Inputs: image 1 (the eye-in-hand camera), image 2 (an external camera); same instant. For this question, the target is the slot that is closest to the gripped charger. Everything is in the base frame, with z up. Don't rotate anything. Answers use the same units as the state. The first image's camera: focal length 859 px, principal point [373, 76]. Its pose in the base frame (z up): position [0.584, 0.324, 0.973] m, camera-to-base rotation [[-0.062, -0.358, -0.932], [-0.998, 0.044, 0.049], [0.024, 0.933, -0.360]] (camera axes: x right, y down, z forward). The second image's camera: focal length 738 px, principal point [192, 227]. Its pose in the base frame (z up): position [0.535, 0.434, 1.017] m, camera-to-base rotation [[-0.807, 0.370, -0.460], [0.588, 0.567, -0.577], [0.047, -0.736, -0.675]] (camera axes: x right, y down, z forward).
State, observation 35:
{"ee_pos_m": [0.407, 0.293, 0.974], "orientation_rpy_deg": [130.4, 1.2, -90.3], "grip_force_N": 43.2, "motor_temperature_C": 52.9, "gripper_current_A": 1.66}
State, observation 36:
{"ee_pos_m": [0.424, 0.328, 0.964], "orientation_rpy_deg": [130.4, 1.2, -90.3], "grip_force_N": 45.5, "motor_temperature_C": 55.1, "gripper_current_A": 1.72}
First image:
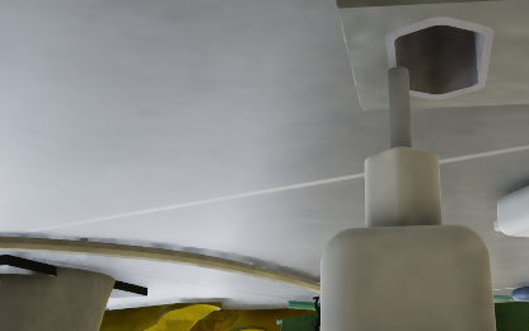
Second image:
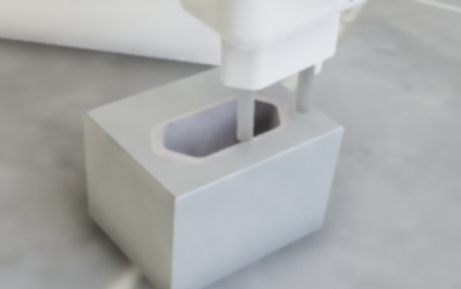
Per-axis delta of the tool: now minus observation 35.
[0.017, 0.035, -0.010]
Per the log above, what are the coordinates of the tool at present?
[0.424, 0.328, 0.964]
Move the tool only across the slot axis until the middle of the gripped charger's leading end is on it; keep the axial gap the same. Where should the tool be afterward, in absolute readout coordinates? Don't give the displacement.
[0.434, 0.320, 0.964]
